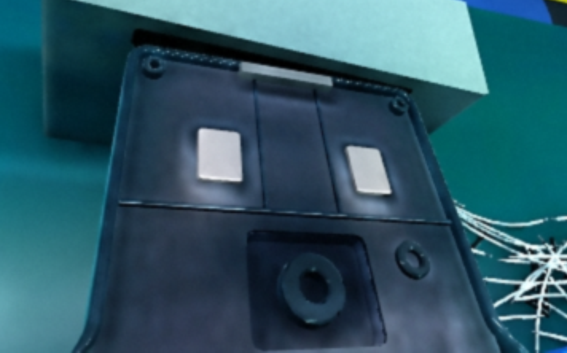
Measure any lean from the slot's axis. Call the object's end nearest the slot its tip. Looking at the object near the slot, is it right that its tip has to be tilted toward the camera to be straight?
Yes
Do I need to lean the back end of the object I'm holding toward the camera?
No.
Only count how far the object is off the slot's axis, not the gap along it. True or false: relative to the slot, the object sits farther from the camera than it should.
False
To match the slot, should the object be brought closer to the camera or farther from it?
Farther
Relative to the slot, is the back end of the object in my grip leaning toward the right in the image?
Yes
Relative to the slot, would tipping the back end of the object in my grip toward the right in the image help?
No
